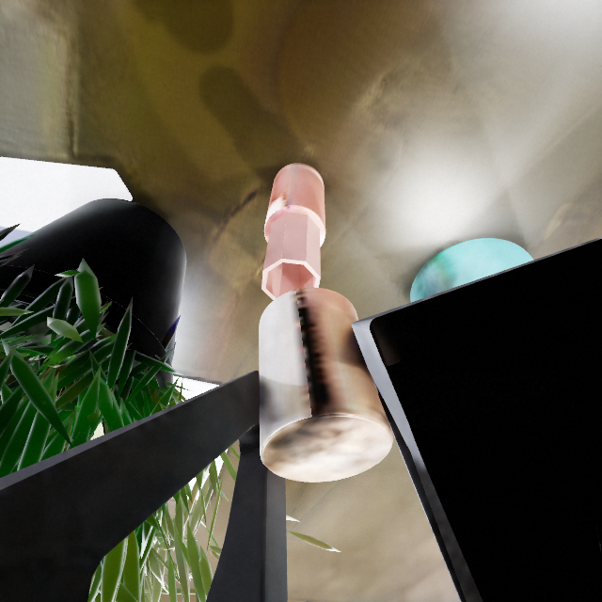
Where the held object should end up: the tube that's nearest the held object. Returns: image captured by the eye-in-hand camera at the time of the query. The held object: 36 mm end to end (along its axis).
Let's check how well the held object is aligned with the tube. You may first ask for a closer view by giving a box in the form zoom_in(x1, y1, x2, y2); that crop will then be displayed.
zoom_in(210, 110, 560, 460)
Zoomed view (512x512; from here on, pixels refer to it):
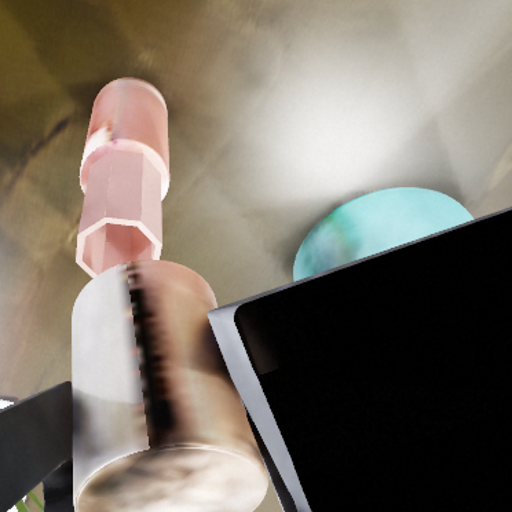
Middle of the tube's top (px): (118, 253)
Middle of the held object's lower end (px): (144, 314)
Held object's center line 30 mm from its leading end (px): (166, 462)
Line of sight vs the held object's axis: 44 degrees
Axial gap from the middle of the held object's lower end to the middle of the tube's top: 3.0 cm
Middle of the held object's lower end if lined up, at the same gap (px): (110, 349)
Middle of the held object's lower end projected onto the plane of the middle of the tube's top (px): (146, 219)
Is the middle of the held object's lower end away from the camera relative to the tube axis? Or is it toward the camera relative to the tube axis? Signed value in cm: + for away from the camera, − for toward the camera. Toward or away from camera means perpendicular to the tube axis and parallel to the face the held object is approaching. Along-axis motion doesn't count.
-1.0
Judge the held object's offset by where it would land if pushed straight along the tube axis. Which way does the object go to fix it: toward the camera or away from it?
Away from the camera, 10 mm.
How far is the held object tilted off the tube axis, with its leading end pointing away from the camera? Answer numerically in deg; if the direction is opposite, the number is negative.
1
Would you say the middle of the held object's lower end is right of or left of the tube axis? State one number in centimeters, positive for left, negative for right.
-0.6
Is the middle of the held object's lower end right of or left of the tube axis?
Right
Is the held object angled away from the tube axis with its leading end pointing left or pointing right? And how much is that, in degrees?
Left, 7 degrees
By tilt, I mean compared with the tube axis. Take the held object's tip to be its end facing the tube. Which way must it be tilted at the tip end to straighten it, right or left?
right
